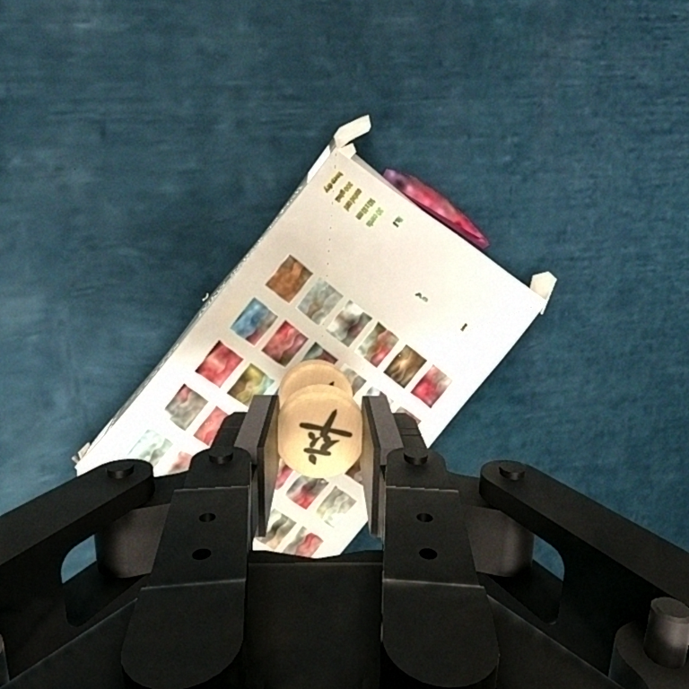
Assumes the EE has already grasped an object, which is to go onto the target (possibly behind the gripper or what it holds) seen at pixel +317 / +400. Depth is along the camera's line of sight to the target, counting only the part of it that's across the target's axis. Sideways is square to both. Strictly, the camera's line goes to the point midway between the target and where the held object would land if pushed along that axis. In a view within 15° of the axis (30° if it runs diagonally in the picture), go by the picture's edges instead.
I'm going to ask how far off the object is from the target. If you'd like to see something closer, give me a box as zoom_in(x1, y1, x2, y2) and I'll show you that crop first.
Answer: zoom_in(220, 360, 390, 530)
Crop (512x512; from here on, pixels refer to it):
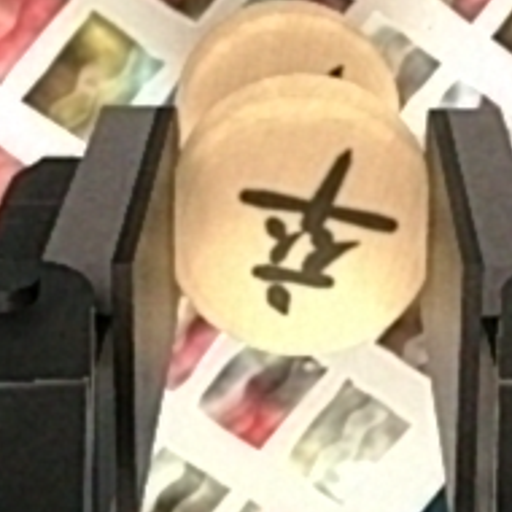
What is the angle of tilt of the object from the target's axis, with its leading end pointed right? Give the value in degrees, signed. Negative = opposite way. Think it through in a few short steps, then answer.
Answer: Leading end at (302, 196)
10 mm back along its center line: (301, 231)
If it were straight, that would be at (316, 229)
The difference has a component of 14.6 px left
At about 10.96 px/mm, that's 14.6 / 10.96 = 1.3 mm
Its back end leans asin(1.3 / 10) = 7° that way, so its leading end points right
Answer: 7
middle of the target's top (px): (292, 122)
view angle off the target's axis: 17°
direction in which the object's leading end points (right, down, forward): [-0.03, -0.18, 0.98]
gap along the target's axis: 26.8 mm
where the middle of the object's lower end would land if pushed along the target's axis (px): (271, 124)
